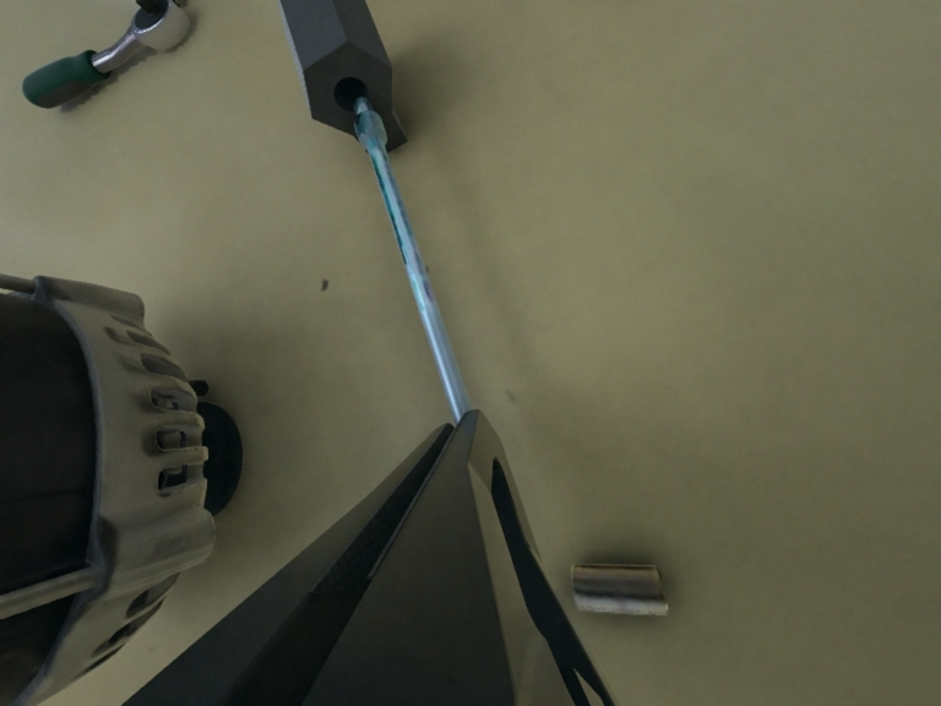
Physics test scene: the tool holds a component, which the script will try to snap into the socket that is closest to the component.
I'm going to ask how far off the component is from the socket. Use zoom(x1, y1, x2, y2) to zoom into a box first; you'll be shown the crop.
zoom(280, 30, 430, 180)
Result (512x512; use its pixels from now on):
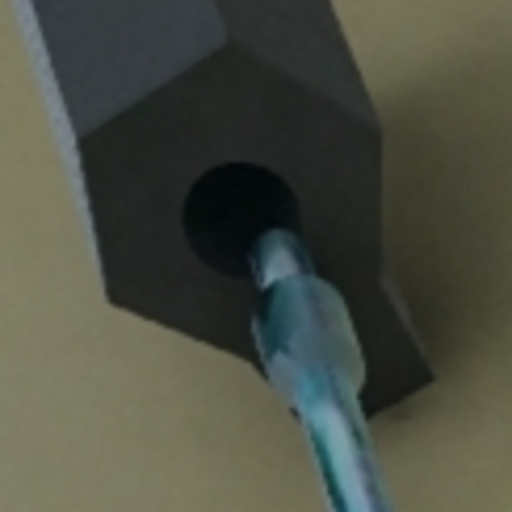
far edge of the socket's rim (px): [263, 275]
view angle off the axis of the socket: 38 deg
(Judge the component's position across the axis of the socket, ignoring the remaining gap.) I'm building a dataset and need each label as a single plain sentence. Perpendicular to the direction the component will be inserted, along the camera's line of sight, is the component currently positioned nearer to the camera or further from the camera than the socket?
It is positioned further from the camera.
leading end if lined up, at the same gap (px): [246, 230]
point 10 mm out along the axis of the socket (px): [267, 289]
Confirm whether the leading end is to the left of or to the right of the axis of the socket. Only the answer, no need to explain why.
right
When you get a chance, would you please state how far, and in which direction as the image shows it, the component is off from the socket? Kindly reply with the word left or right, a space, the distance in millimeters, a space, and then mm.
right 2.5 mm
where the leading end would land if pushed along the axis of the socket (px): [274, 242]
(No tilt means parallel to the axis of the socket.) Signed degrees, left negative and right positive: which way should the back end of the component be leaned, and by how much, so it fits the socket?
+2°
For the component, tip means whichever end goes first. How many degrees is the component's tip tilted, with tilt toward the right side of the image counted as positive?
2°
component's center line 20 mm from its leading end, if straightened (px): [326, 385]
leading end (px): [277, 250]
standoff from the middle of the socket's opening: 1.2 mm
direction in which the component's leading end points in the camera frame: [-0.32, -0.92, 0.24]
